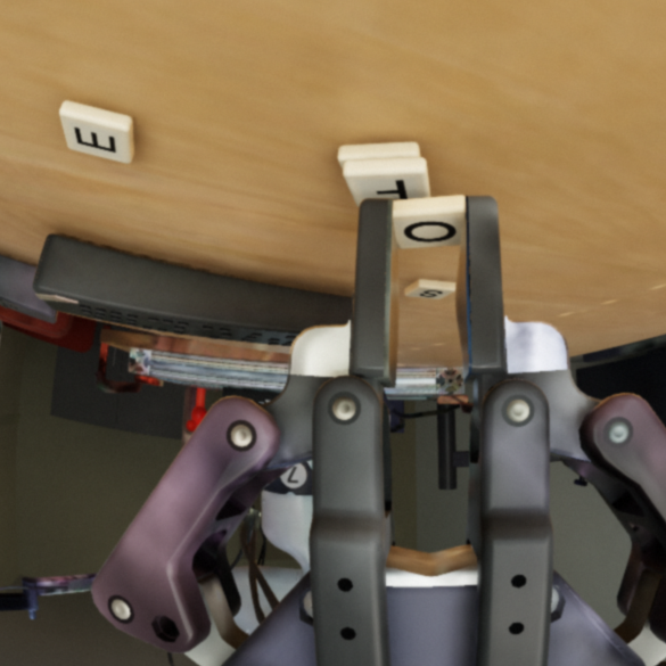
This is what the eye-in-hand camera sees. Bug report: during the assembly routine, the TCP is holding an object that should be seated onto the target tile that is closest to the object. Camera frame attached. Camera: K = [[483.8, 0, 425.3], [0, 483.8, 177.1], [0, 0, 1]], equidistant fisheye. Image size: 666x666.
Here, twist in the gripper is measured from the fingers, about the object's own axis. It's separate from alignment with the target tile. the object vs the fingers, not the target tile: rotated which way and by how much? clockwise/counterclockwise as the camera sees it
counterclockwise, 10°
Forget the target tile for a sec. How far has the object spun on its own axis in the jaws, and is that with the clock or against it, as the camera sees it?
10 degrees against the clock
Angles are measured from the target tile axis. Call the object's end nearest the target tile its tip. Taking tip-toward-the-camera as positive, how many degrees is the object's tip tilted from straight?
-4 degrees
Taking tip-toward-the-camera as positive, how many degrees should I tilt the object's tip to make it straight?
4 degrees
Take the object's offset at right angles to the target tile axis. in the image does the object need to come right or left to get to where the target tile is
left
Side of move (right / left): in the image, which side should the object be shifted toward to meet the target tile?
Left
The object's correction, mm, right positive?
-9.5 mm
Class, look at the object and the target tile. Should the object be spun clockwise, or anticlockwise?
clockwise
